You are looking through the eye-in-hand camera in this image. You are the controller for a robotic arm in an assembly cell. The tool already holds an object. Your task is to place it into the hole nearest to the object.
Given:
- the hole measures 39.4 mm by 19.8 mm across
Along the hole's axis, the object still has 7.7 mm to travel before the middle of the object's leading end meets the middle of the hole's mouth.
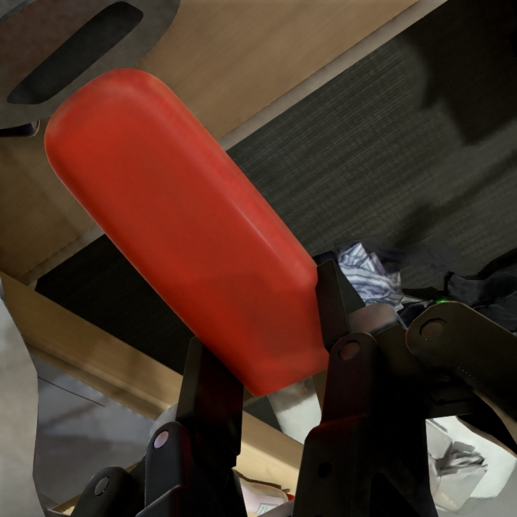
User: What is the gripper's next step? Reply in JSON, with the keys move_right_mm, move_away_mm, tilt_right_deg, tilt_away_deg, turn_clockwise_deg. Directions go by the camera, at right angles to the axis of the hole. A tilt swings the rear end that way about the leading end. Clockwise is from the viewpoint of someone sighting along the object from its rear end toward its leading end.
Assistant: {"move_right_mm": 4.2, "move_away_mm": 2.7, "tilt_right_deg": -6, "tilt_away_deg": -16, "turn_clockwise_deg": 2}
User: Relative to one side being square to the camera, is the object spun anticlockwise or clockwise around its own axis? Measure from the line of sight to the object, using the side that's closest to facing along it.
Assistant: anticlockwise
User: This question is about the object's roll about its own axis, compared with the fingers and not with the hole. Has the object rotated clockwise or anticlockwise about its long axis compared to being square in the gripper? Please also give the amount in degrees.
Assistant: anticlockwise, 2.5°
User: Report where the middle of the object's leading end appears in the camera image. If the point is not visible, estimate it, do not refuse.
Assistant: x=77, y=91
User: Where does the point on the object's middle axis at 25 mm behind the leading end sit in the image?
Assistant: x=145, y=171
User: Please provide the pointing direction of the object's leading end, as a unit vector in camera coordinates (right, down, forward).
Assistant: [-0.57, -0.70, -0.43]
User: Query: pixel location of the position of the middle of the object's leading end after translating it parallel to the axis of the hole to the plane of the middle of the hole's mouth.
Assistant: x=58, y=63
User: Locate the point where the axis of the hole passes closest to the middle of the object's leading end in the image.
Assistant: x=94, y=85
